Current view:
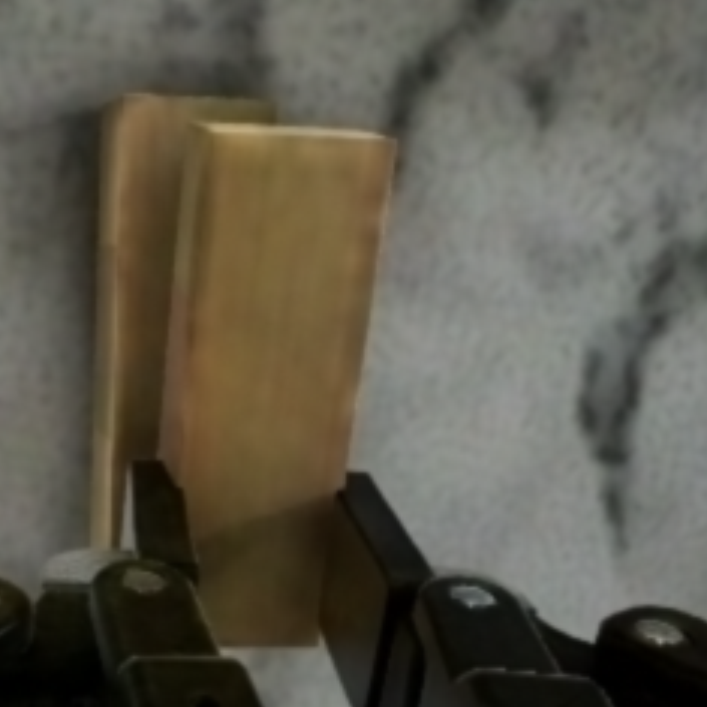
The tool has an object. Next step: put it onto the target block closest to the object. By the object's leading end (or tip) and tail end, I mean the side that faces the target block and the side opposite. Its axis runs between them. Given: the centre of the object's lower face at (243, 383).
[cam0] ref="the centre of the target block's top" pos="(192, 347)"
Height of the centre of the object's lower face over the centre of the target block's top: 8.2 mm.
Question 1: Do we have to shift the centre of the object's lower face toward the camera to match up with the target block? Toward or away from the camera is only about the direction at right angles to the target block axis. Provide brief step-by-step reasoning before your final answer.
Leading end at (243, 383), target block at (192, 347)
Gap along the axis ≈ 8.2 mm
Pushed straight on, it lands at (225, 375)
Its miss has a component of 42.0 px away from the camera
Scale that way ≈ 6.08 px/mm
Offset = 42.0 / 6.08 = 6.9 mm
Answer: yes
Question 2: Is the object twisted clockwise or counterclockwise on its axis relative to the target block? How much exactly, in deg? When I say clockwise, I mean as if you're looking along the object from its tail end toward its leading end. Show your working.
Across its leading end, its midline runs from (163, 381) to (323, 384)
Matched to the target block, that would run from (163, 382) to (323, 383)
So it's rolled about 1° clockwise
Answer: clockwise, 1 degree
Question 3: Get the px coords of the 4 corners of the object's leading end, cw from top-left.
(186, 120), (359, 129), (291, 602), (143, 602)
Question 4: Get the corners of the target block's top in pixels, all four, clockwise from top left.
(119, 91), (282, 97), (256, 574), (107, 581)
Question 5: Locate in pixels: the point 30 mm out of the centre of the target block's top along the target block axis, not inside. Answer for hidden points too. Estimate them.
(261, 372)
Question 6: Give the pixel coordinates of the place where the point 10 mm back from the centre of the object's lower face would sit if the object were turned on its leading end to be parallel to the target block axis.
(268, 393)
